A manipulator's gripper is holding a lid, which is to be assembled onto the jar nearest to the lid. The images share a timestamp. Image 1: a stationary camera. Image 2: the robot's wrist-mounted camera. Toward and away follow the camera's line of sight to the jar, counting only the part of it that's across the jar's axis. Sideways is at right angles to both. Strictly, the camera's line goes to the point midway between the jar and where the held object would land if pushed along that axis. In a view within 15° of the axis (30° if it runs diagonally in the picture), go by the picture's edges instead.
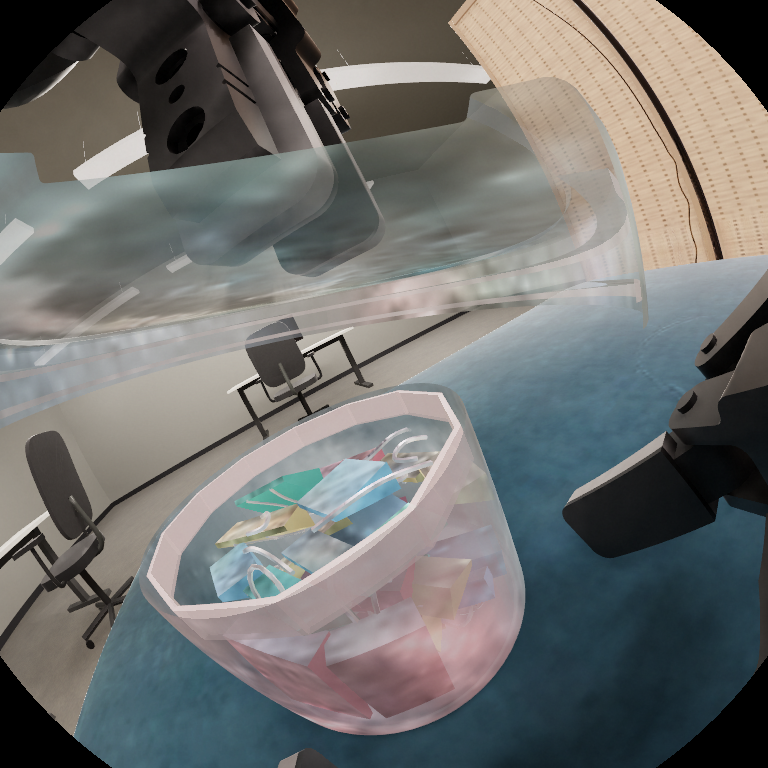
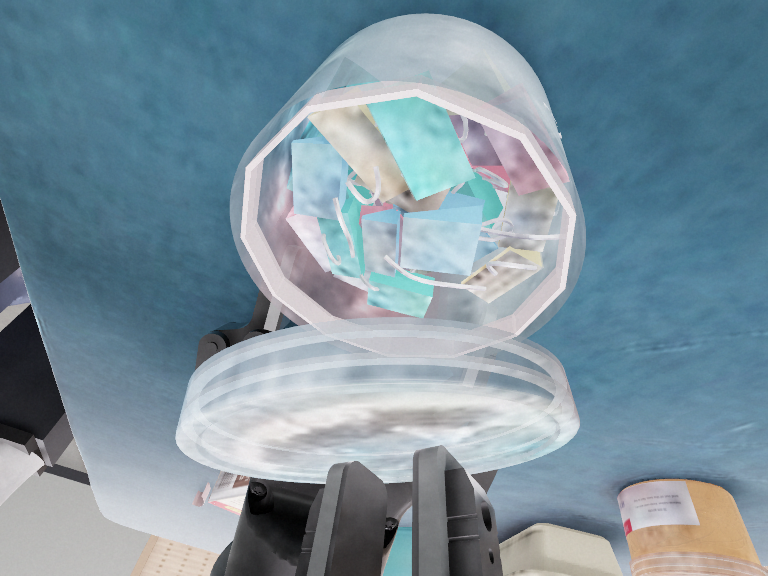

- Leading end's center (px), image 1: (278, 347)
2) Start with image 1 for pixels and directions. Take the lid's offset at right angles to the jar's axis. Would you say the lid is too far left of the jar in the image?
No
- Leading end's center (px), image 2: (379, 407)
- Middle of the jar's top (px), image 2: (397, 262)
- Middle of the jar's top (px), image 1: (287, 473)
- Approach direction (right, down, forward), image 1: [0.42, 0.88, 0.22]
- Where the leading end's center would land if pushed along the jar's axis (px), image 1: (354, 488)
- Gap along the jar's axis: 29 mm
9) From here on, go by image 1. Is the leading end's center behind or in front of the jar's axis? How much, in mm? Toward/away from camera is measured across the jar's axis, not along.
In front, 28 mm
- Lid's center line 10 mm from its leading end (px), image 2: (380, 443)
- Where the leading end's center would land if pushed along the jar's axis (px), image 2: (394, 328)
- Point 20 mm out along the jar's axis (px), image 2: (386, 314)
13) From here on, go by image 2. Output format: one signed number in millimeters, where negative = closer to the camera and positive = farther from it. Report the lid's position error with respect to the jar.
30
